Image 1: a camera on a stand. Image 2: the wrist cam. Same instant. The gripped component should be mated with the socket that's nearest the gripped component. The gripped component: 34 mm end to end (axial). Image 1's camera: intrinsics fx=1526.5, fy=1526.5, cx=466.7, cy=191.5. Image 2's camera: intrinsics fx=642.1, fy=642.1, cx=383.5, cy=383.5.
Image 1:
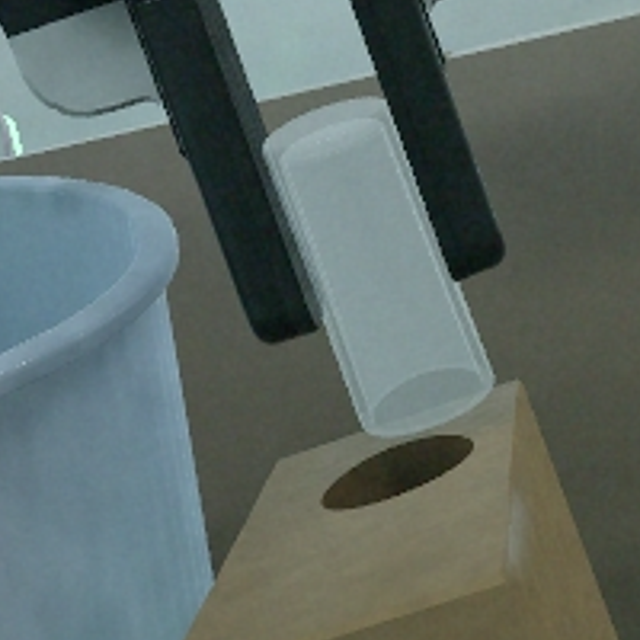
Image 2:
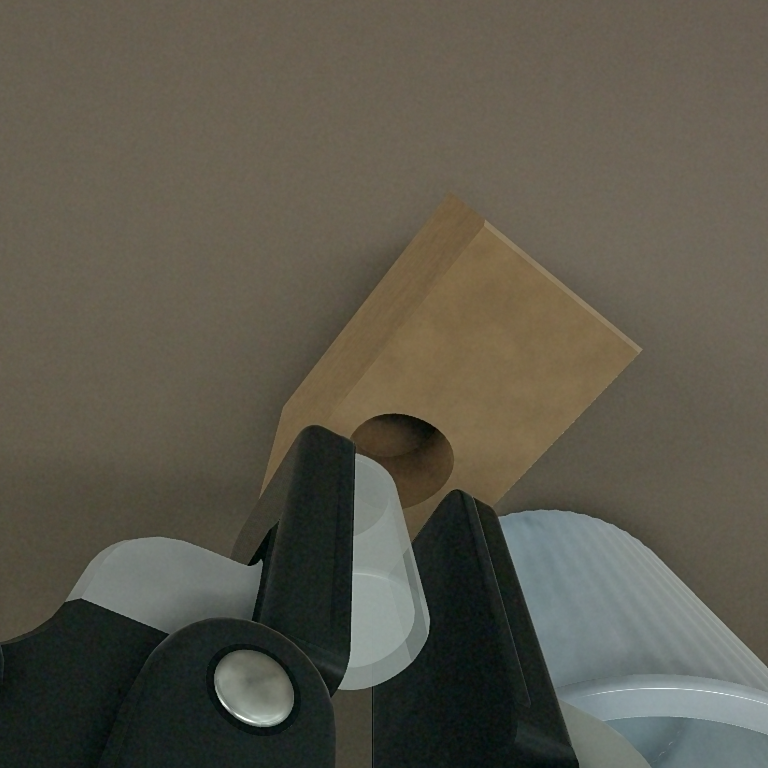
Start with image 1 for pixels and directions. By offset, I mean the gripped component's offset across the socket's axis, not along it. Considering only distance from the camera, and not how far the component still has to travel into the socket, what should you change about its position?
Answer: Move it closer to the camera
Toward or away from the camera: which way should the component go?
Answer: Toward the camera
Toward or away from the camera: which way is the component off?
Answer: Away from the camera
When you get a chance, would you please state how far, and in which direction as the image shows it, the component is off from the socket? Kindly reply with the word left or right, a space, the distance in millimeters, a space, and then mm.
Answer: right 6.0 mm
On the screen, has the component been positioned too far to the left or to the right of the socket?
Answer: It has been positioned too far to the right.
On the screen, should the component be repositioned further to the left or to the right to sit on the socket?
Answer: It should be repositioned further to the left.
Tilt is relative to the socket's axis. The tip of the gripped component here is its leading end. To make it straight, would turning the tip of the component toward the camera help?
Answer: Yes
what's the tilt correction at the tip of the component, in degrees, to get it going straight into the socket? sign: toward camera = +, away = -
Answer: +10°
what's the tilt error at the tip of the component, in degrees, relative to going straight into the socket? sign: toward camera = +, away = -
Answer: -10°
